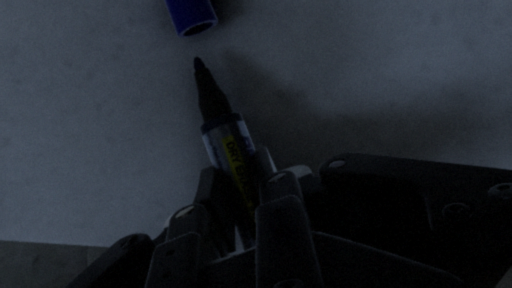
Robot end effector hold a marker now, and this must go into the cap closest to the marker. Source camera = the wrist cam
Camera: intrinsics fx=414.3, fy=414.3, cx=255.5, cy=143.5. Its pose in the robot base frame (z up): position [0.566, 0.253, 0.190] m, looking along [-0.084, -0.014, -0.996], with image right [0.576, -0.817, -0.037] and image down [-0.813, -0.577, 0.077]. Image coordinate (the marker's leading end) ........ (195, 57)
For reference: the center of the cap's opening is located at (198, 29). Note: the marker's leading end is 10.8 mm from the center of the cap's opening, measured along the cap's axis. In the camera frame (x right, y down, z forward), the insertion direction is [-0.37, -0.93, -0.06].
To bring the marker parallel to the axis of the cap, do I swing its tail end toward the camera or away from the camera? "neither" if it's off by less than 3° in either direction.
Away
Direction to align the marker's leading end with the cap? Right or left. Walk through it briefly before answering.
Leading end at (195, 57), cap at (198, 29)
Gap along the axis ≈ 10.8 mm
Pushed straight in, it lands at (186, 33)
Its miss has a component of 12.5 px left
Scale that way ≈ 2.34 px/mm
Offset = 12.5 / 2.34 = 5.3 mm
So: Right
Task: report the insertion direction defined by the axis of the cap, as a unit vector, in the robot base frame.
[0.54, 0.84, 0.00]
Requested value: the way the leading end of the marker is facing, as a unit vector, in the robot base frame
[0.53, 0.82, -0.23]
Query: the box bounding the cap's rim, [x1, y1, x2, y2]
[183, 22, 212, 35]
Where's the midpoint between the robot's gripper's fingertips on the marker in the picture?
(244, 178)
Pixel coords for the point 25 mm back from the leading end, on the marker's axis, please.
(215, 109)
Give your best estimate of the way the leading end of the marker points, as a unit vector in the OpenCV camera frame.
[-0.36, -0.92, 0.17]
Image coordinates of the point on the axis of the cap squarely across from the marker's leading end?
(207, 52)
